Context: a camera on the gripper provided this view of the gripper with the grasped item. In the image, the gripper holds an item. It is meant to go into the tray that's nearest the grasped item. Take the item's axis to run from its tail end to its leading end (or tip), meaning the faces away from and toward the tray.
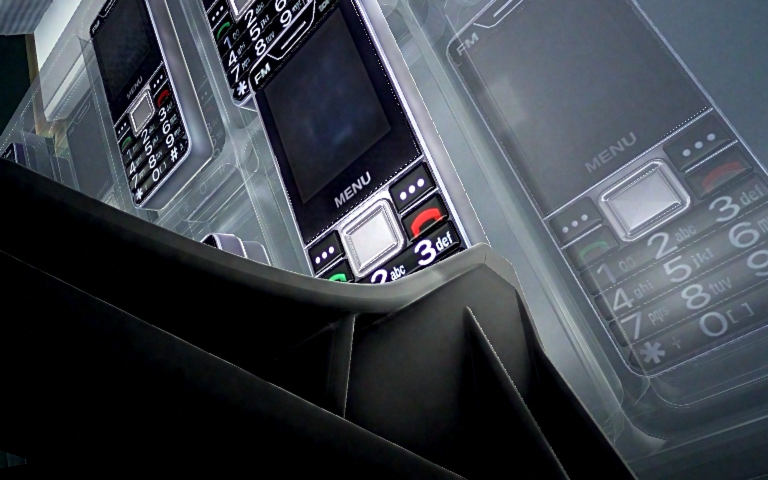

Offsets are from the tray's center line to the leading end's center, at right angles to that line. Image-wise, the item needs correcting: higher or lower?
Lower
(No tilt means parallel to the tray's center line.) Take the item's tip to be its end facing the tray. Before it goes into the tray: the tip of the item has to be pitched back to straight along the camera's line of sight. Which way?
Away from the lens
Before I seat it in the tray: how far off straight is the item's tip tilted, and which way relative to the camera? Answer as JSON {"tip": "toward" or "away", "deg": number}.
{"tip": "toward", "deg": 2}
